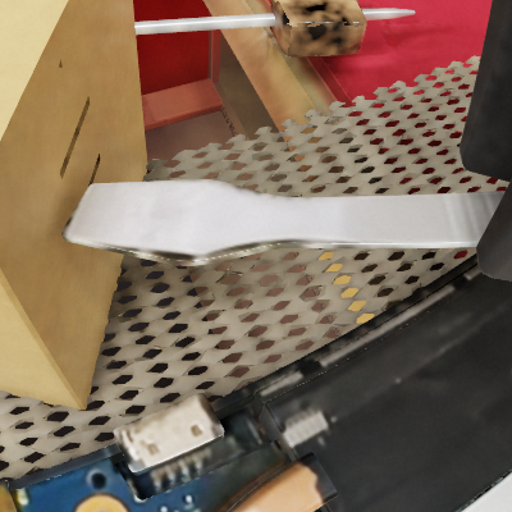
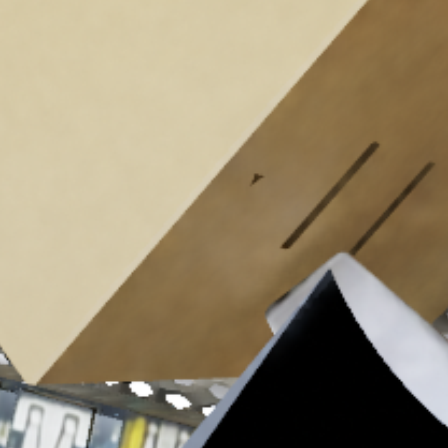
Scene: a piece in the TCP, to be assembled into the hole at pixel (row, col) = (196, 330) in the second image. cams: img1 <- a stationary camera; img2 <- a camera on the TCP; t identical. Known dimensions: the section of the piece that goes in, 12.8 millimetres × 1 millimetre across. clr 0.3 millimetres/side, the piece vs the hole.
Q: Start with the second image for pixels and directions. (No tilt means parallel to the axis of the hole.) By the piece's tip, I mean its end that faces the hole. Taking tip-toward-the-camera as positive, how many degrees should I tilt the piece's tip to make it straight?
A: 8 degrees
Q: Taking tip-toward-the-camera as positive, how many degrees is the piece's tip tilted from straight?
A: -8 degrees
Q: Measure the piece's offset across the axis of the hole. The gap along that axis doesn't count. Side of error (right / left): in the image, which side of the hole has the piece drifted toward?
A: Left
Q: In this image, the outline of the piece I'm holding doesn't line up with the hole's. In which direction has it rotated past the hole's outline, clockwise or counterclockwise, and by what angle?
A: Clockwise, 12°.
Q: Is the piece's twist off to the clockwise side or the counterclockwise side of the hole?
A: clockwise
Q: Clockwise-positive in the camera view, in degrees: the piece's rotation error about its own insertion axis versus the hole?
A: 12°
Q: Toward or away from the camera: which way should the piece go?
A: Toward the camera
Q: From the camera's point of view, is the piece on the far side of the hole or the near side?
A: The far side
